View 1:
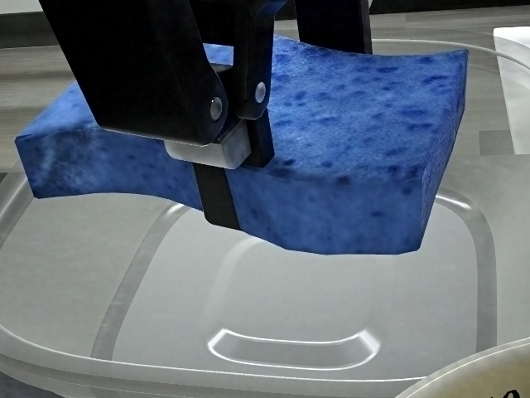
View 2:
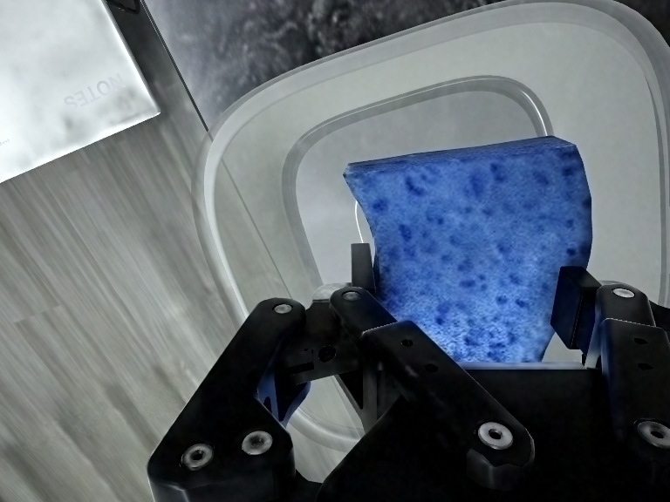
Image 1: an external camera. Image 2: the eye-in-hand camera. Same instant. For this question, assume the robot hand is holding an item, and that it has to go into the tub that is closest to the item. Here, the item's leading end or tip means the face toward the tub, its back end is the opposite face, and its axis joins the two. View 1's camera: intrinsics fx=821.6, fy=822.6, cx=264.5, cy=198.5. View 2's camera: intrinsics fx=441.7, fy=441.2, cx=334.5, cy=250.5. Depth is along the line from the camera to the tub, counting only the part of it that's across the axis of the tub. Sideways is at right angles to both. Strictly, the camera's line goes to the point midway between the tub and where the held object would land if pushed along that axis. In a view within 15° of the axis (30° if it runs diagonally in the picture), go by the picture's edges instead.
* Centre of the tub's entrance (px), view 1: (283,166)
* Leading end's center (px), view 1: (255,155)
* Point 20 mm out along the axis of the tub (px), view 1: (276,110)
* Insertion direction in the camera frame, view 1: [0.12, 0.79, 0.60]
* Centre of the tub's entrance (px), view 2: (442,273)
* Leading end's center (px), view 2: (450,295)
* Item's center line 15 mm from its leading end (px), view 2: (457,316)
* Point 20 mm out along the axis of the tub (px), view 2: (451,298)
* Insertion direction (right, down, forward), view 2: [0.06, -0.39, 0.92]
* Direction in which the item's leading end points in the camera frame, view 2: [0.06, -0.40, 0.91]
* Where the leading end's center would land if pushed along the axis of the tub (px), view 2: (448,290)
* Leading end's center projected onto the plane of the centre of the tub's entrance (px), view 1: (257,167)
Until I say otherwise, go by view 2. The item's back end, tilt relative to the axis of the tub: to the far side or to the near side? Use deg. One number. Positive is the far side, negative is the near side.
1
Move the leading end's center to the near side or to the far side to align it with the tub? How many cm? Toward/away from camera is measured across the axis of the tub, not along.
0.81 cm to the near side
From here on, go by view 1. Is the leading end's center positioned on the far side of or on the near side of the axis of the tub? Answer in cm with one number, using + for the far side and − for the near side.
0.15
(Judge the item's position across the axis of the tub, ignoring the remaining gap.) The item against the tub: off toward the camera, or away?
away
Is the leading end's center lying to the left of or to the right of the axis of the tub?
Left
